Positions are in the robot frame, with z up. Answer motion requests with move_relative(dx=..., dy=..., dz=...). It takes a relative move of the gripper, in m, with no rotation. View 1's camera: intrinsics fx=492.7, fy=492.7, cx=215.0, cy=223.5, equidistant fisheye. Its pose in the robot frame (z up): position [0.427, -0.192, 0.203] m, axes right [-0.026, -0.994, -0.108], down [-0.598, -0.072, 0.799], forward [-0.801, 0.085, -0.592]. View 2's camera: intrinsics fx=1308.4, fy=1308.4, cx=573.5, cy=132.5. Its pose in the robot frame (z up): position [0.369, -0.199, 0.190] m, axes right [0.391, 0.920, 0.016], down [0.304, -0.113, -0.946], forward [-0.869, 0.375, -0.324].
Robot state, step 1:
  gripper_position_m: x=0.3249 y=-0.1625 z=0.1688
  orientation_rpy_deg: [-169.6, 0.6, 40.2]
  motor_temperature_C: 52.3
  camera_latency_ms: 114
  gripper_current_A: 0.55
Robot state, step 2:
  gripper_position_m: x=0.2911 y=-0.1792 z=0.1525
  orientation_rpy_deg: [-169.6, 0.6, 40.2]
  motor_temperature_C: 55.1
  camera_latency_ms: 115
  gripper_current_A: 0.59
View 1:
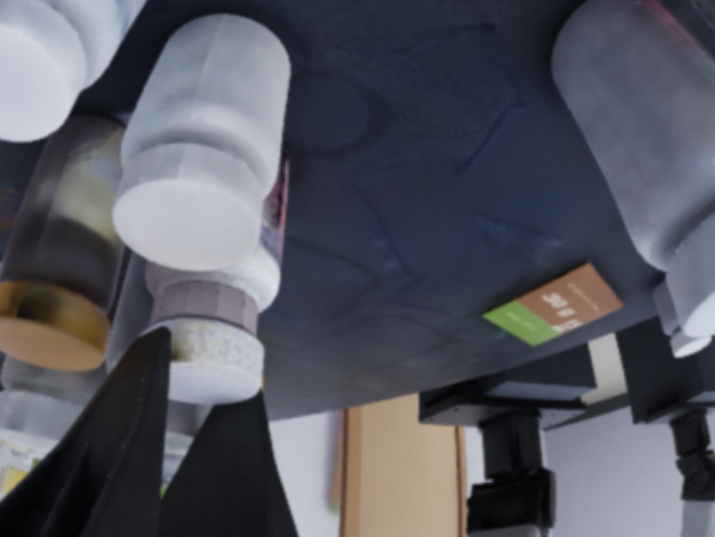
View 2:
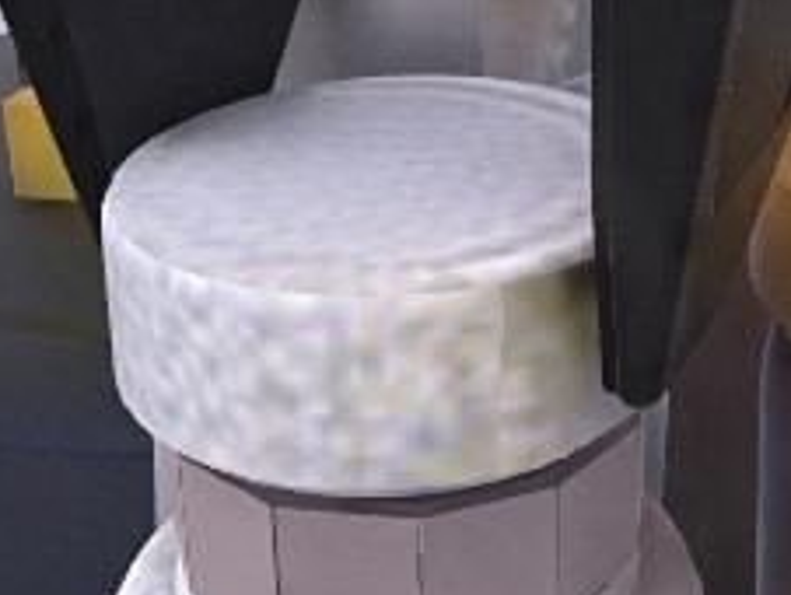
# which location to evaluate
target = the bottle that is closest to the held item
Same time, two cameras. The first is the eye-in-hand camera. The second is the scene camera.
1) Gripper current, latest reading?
0.59 A
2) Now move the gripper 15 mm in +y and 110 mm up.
move_relative(dx=0.0000, dy=0.0150, dz=0.1100)
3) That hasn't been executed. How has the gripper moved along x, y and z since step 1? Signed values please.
x=-0.0338 y=-0.0167 z=-0.0163
